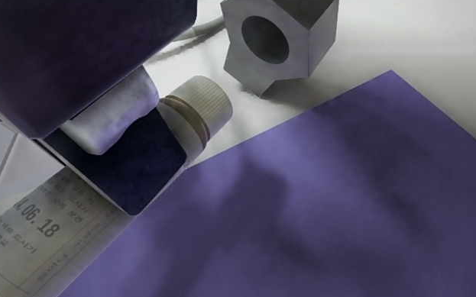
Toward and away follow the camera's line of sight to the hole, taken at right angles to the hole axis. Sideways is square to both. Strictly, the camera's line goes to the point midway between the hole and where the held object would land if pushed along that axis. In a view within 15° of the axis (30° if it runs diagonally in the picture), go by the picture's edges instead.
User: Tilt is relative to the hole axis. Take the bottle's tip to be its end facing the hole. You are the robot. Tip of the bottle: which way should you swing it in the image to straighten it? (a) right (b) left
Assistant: b

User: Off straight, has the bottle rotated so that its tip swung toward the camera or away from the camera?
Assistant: Away from the camera
